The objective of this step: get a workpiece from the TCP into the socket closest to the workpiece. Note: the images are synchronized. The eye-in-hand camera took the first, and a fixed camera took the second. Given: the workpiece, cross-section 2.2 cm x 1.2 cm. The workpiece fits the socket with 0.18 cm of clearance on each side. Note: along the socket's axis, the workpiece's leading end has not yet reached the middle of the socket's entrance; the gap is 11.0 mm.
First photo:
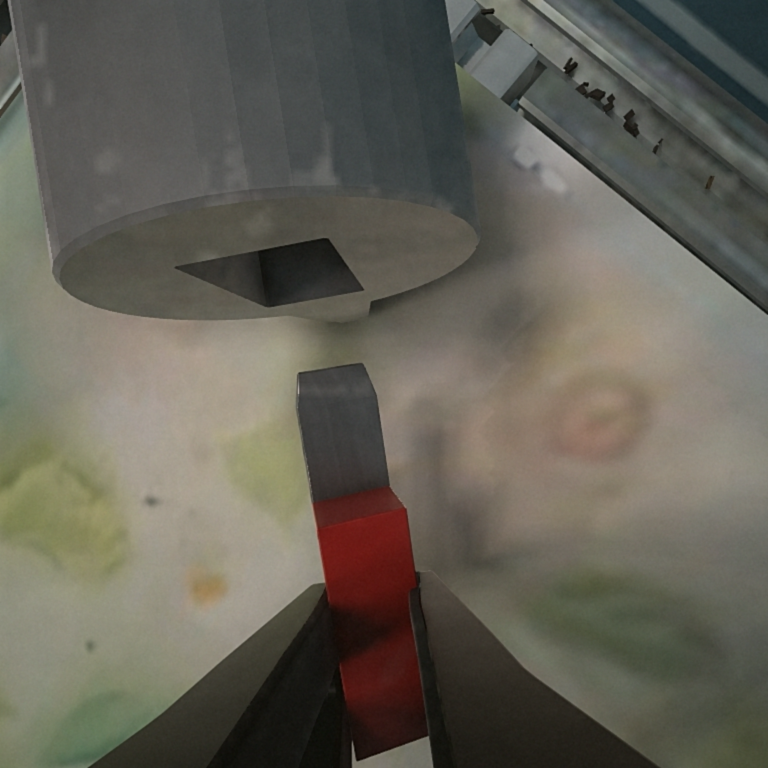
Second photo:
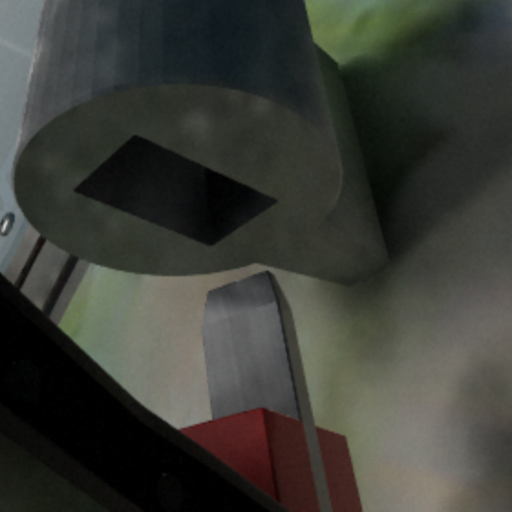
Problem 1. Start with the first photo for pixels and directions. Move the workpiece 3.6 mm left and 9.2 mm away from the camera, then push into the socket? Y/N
No. That move goes the wrong way. Tilt the workpiece's back end 6.9° toward the camera, pivoting on its leading end. Turn it 17.8° counterclockwise, as seen from its back end. Move the workpiece 3.6 mm left and 9.2 mm toward the camera. Then push it straight in.
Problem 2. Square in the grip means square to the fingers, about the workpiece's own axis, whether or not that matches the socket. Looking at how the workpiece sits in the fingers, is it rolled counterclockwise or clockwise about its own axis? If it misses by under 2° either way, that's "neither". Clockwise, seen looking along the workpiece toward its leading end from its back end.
Clockwise
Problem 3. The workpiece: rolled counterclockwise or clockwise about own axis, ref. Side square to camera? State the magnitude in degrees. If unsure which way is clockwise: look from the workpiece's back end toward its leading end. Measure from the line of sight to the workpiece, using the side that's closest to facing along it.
Clockwise, 5.6°
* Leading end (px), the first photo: x=330, y=367
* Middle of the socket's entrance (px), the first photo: x=290, y=281
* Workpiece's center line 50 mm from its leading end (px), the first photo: x=378, y=670
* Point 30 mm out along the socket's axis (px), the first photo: x=327, y=517
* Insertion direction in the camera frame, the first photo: [-0.16, -0.99, -0.01]
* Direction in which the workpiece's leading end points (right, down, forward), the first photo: [-0.14, -0.98, -0.13]
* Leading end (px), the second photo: x=239, y=281
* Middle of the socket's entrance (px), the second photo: x=176, y=195
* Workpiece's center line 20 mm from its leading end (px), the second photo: x=265, y=441
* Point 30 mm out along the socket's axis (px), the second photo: x=181, y=415
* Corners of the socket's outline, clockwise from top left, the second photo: x=72, y=190, x=134, y=134, x=279, y=200, x=211, y=246
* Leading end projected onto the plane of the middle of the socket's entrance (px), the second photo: x=233, y=214
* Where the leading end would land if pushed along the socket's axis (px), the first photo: x=318, y=294
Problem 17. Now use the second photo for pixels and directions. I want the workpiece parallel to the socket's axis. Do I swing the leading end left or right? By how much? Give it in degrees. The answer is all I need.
Right, 4.1°
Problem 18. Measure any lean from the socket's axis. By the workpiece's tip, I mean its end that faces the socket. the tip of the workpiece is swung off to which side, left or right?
left
